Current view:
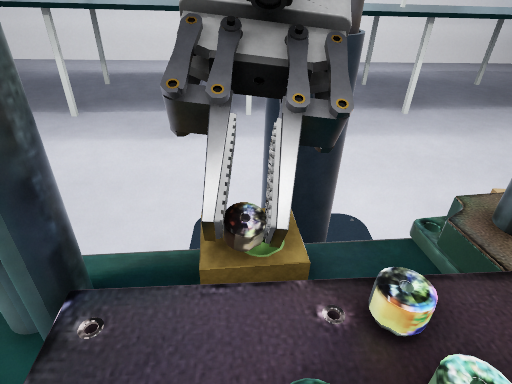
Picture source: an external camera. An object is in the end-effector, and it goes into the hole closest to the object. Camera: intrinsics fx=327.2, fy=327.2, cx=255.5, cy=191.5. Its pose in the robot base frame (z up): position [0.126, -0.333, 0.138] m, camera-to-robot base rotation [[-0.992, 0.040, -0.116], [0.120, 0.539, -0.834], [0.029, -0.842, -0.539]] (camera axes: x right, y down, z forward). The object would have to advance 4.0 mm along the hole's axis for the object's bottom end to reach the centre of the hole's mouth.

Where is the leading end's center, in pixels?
(242, 239)
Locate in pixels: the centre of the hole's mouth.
(260, 239)
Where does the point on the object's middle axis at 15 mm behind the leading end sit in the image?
(245, 219)
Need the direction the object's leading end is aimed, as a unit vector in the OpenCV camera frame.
[-0.10, 0.66, 0.74]
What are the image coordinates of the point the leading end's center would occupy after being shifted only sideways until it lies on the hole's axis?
(260, 233)
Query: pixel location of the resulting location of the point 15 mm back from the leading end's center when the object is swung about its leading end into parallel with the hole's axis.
(242, 213)
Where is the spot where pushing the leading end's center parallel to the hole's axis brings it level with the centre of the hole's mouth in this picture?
(242, 245)
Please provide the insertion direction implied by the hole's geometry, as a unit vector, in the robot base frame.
[0.00, 0.00, -1.00]
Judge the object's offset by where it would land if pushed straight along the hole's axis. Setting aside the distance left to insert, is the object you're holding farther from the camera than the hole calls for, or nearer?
Nearer
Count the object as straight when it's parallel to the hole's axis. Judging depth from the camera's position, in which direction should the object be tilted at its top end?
Away from the camera's position
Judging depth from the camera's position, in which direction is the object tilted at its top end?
Toward the camera's position
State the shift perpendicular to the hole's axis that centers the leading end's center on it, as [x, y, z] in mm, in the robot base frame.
[-9.0, -3.4, 0.0]
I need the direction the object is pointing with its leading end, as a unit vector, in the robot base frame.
[0.04, -0.28, -0.96]
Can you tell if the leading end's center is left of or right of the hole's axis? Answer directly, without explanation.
Left
